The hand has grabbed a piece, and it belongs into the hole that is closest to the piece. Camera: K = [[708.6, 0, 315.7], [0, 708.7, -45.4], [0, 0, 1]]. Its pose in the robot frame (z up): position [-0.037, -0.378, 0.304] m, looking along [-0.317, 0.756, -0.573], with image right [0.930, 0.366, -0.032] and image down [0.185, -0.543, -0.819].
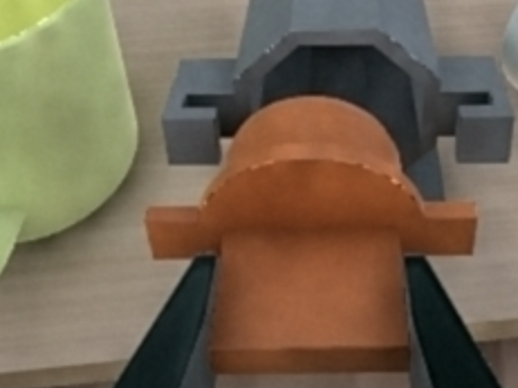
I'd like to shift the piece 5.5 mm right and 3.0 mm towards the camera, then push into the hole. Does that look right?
No. Swing the piece's rear end 4 degrees towards the camera, pivoting on its leading end. Then make that move, and guide it straight in.

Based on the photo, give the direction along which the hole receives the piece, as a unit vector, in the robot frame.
[-0.35, 0.93, -0.14]

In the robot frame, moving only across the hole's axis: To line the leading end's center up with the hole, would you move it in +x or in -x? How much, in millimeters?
+x, 5.1 mm

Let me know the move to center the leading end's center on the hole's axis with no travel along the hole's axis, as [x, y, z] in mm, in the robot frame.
[5.1, 2.3, 2.8]

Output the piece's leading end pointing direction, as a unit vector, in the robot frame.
[-0.36, 0.93, -0.07]
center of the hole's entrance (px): [337, 115]
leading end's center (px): [312, 155]
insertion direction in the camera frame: [0.02, -0.45, 0.89]
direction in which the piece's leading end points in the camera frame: [0.01, -0.52, 0.86]
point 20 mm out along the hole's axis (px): [337, 177]
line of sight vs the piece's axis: 47 degrees
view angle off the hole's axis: 40 degrees
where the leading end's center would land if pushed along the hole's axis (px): [313, 125]
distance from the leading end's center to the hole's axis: 6.3 mm
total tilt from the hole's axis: 4 degrees
